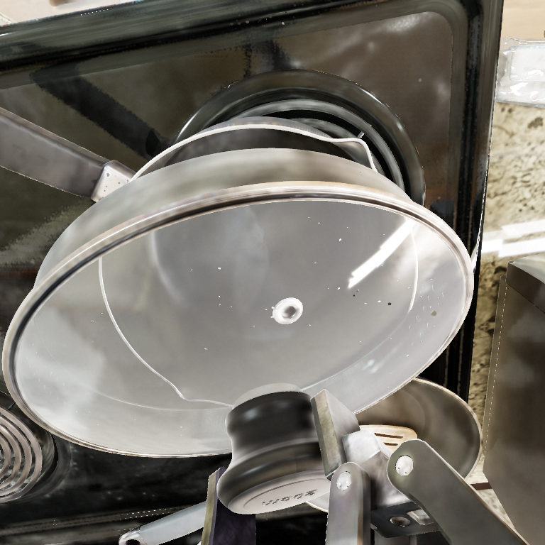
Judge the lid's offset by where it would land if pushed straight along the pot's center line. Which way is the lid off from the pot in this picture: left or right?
left
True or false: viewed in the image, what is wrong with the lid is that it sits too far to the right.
False
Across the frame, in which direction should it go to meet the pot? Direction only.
right
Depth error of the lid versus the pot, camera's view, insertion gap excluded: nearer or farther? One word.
nearer
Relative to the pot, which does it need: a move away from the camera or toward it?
away
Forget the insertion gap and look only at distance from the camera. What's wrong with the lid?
Too close to the camera.
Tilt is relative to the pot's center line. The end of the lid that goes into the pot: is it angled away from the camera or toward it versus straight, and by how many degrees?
Toward the camera, 21°
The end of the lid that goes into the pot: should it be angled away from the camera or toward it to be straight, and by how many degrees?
Away from the camera, 21°
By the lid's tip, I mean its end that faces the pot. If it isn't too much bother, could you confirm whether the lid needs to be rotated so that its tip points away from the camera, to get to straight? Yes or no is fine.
Yes
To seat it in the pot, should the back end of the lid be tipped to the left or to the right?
left
